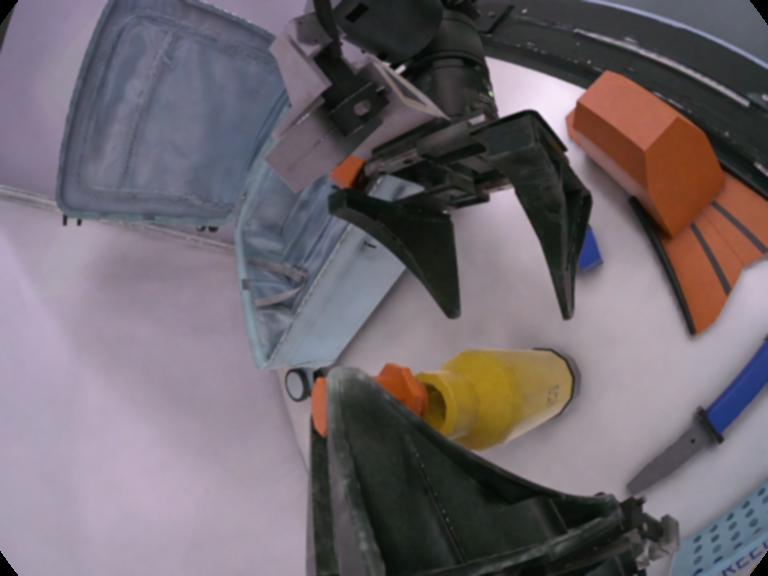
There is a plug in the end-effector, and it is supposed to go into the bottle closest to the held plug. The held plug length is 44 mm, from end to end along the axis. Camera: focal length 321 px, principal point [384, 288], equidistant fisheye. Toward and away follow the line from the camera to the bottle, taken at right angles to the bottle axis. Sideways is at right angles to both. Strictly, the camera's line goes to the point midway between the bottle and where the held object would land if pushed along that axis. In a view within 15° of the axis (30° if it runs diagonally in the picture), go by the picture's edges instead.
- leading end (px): [415, 399]
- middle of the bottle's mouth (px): [424, 409]
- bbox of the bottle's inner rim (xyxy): [404, 383, 445, 435]
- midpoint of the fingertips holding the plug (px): [356, 395]
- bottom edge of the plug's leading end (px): [418, 422]
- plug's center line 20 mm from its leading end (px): [375, 403]
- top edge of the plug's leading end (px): [412, 377]
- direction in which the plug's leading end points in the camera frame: [0.87, 0.09, 0.48]
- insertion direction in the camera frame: [0.73, 0.17, 0.66]
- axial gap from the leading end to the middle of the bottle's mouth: 5 mm
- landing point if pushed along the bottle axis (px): [422, 398]
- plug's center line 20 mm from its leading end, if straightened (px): [382, 403]
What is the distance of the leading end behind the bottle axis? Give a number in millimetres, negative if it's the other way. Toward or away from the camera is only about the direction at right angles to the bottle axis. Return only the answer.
0
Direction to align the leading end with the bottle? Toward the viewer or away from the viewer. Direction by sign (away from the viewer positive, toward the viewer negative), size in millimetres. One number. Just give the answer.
0
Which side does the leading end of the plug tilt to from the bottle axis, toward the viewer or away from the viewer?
toward
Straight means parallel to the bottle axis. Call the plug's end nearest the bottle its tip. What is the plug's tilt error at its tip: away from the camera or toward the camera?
The tip is off by 13.9° toward the camera.
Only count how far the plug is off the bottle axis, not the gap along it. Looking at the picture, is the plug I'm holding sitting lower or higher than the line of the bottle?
higher
